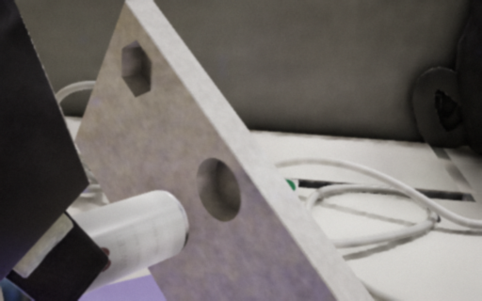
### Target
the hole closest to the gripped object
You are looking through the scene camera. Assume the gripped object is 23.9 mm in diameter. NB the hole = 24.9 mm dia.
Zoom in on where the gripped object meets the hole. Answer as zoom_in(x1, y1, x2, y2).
zoom_in(60, 41, 320, 301)
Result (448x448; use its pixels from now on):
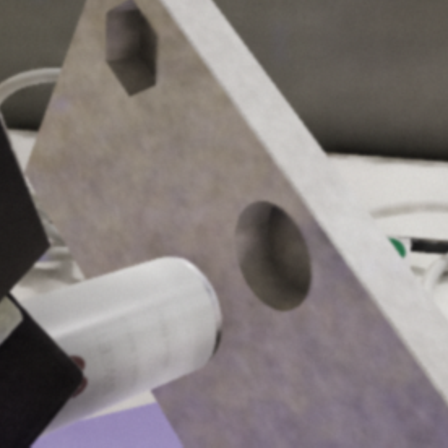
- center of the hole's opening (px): x=271, y=256
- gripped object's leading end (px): x=187, y=310
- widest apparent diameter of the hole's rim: 114 px
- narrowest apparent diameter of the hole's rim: 70 px
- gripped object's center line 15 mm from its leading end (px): x=128, y=331
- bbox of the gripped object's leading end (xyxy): [151, 255, 226, 364]
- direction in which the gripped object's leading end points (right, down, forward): [0.66, -0.18, 0.73]
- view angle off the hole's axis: 52 degrees
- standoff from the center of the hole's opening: 21.7 mm
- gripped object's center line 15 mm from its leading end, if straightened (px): x=125, y=333
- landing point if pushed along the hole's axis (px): x=265, y=280
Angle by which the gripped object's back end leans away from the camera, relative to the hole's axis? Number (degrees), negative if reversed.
-5
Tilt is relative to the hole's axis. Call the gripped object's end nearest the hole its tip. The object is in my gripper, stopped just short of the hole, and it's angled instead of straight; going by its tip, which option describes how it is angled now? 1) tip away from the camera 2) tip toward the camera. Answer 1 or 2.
1
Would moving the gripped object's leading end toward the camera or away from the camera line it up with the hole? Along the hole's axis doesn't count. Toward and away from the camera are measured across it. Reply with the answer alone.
toward
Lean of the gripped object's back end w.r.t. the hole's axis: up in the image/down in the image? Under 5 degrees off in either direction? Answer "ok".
ok
